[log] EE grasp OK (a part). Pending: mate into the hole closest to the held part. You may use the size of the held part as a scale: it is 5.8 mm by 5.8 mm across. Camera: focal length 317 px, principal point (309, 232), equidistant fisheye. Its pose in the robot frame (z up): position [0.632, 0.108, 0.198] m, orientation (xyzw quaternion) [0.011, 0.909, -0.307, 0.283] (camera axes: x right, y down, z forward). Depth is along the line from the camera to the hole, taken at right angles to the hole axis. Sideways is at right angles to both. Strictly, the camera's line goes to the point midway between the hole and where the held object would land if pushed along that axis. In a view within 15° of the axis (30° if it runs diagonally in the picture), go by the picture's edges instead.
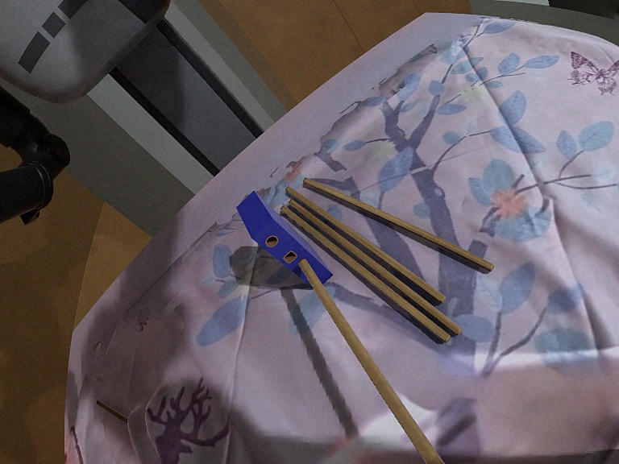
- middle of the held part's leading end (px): (302, 261)
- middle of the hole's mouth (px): (290, 257)
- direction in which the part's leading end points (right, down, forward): [-0.36, -0.47, 0.81]
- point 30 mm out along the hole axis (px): (308, 285)
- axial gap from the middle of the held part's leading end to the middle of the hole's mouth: 9.8 mm
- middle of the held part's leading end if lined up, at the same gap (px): (295, 265)
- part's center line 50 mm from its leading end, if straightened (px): (338, 314)
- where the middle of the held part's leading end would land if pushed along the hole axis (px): (296, 253)
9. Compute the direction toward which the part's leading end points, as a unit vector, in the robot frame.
[0.62, -0.78, -0.08]
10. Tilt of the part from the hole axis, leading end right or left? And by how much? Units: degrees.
right, 1.4°
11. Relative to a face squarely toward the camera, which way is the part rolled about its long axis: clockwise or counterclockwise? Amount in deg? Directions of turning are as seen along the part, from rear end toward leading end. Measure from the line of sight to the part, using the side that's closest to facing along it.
Hard to tell from this view: probably between 18.0° clockwise and 19.0° counterclockwise. I'd look again from closer, or from another side.
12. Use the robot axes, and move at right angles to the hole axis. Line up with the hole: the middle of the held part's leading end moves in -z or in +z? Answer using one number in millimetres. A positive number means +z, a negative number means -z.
1.3
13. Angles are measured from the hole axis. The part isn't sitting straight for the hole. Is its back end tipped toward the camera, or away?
Toward
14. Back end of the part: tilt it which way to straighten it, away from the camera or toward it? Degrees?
Away from the camera, 4.4°
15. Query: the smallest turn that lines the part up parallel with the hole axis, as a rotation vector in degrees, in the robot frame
[-4, -3, 1]
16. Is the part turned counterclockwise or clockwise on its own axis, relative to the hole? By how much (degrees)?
Unclear from this view: probably between 37.0° clockwise and 0.0°. A closer look or another angle would help.
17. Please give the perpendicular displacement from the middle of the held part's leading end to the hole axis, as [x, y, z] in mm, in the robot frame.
[3.7, 3.0, 1.3]
